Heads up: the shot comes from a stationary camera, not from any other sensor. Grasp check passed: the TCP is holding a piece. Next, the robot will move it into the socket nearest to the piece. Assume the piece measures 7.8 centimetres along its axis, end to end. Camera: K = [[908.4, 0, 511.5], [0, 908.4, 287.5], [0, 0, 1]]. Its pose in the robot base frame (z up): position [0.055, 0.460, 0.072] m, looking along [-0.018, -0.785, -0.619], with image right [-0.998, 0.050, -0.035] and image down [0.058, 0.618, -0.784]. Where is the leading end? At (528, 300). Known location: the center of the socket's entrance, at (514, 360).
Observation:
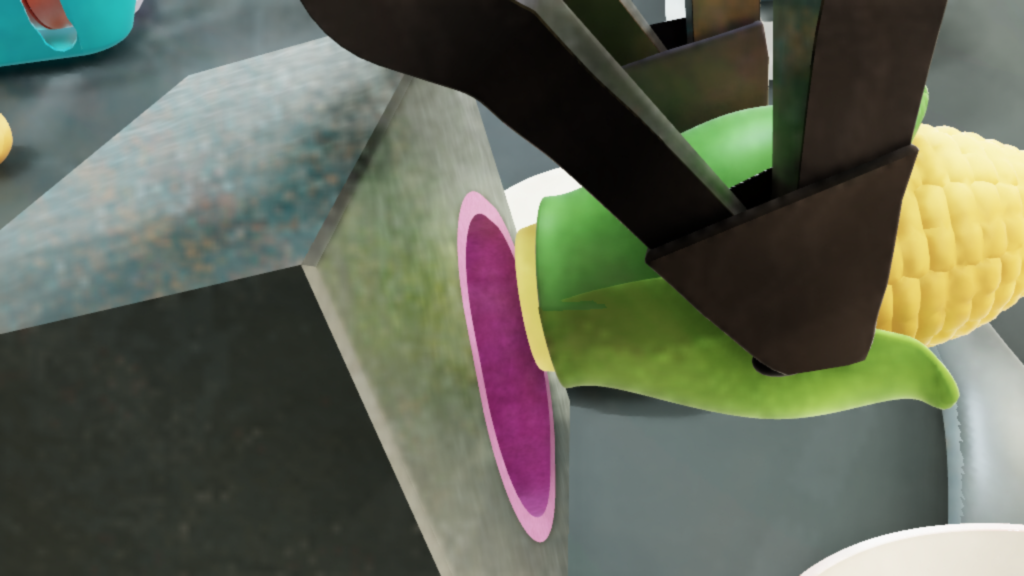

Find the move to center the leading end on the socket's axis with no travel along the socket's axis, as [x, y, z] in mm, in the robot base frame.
[-0.1, 9.8, -3.0]
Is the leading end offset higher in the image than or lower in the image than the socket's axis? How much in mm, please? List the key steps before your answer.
Leading end at (528, 300), socket at (514, 360)
Gap along the axis ≈ 3.0 mm
Pushed straight in, it lands at (510, 304)
Its miss has a component of 56.0 px up in the image
Scale that way ≈ 6.53 px/mm
Offset = 56.0 / 6.53 = 8.6 mm
Answer: Higher, 8.6 mm
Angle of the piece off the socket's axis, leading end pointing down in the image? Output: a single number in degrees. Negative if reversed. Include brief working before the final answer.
Leading end at (528, 300)
50 mm back along its center line: (860, 247)
If it were straight, that would be at (859, 230)
The difference has a component of 17.2 px down in the image
At about 6.83 px/mm, that's 17.2 / 6.83 = 2.5 mm
Its tail end leans asin(2.5 / 50) = 3° that way, so its leading end points up in the image
Answer: -3
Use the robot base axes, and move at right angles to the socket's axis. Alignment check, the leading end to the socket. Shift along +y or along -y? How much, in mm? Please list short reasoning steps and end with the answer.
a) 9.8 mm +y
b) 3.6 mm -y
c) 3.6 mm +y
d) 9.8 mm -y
Move down in the image ≈ 8.6 mm, along [-0.14, 0.65, -0.75]
Move farther from the camera ≈ -5.5 mm, along [-0.21, -0.76, -0.62]
y: 8.6 × 0.65 + -5.5 × -0.76 = 9.8 mm
Answer: a
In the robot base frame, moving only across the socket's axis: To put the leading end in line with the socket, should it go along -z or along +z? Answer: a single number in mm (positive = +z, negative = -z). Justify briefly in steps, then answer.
Move down in the image ≈ 8.6 mm, along [-0.14, 0.65, -0.75]
Move farther from the camera ≈ -5.5 mm, along [-0.21, -0.76, -0.62]
z: 8.6 × -0.75 + -5.5 × -0.62 = -3.0 mm
Answer: -3.0
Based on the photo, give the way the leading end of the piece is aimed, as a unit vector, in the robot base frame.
[0.98, -0.07, -0.18]
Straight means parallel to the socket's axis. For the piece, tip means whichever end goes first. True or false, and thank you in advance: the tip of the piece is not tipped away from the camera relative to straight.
True
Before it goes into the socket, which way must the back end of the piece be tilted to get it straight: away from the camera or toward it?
The back end must be tilted 2° toward the camera.
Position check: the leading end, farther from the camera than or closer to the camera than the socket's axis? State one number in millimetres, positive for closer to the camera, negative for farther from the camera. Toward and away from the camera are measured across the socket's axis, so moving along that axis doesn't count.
-5.5
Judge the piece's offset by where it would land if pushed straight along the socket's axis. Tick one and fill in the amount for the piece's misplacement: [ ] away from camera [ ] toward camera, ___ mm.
Away from camera, 5.5 mm
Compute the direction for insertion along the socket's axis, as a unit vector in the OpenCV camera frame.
[-0.96, 0.21, 0.19]
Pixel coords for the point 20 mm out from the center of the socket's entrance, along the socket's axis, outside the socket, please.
(646, 334)
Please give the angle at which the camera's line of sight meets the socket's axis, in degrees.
78°
